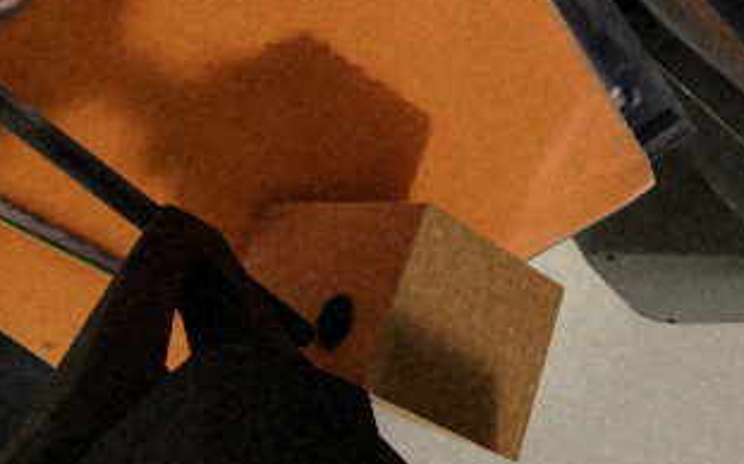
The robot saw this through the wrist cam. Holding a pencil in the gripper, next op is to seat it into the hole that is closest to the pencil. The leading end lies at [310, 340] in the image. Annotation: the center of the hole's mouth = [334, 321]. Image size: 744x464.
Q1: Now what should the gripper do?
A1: Swing the pencil's rear end 10 degrees toward the bottom of the picture and 11 degrees to the near side, pivoting on its leading end. Move the pencil 5.8 mm toward the top of the picture. Then push it straight in.
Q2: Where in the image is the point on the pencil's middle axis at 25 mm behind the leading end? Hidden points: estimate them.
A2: [221, 271]
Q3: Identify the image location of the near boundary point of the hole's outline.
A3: [348, 328]
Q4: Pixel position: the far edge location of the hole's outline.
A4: [320, 315]
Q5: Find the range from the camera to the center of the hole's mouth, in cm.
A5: 17.3 cm
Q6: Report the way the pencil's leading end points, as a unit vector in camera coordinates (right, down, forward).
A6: [0.77, 0.62, 0.15]
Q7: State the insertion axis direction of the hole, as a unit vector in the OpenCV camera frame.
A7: [0.79, 0.49, 0.37]
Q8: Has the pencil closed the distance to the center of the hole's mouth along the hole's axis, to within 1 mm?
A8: no
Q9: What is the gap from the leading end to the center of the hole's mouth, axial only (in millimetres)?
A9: 4.8
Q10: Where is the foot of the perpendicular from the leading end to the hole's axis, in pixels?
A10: [317, 313]
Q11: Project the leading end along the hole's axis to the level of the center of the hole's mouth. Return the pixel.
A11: [326, 348]
